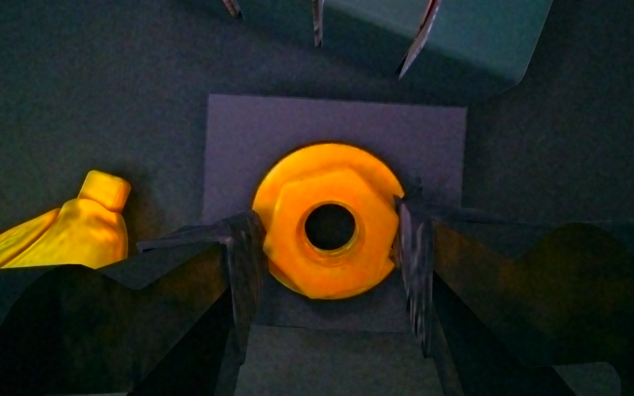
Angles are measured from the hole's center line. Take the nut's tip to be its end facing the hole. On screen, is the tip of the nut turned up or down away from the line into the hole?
up

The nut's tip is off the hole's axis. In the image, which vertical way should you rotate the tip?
Down

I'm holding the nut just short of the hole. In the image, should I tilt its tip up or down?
Down
